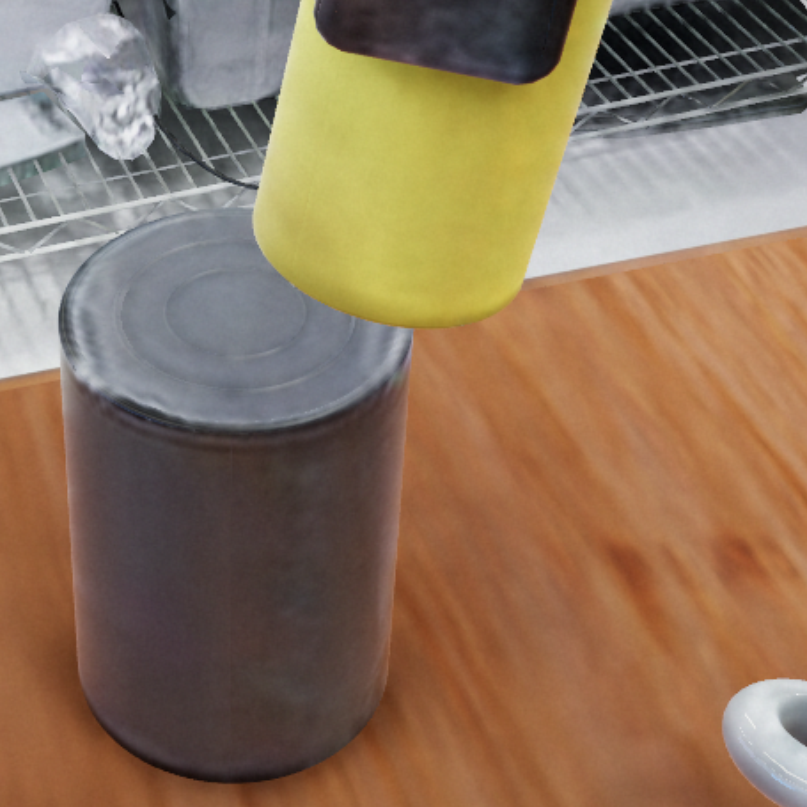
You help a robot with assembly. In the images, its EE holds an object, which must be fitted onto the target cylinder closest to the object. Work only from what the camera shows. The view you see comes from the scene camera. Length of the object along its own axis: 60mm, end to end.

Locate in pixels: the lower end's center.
[387, 247]
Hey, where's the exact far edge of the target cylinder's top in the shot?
[244, 205]
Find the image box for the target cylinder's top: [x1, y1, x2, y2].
[58, 206, 413, 432]
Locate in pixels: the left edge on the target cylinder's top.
[57, 303]
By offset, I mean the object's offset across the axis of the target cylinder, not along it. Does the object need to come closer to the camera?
No.
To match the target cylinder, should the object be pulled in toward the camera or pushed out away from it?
Pushed out
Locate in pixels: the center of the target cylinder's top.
[236, 310]
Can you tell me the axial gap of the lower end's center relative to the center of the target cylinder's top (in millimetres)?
24 mm
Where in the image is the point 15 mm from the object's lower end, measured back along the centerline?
[419, 128]
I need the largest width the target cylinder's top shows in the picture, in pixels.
355 px
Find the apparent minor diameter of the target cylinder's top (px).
226 px
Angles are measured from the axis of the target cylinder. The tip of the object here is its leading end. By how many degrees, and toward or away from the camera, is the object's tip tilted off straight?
3.2 degrees, toward the camera.
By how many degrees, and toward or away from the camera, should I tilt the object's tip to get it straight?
3.2 degrees, away from the camera.
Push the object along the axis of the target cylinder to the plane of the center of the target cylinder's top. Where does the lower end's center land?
[376, 416]
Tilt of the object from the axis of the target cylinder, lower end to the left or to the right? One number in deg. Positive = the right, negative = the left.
-9.9
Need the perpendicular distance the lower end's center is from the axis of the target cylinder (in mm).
25 mm
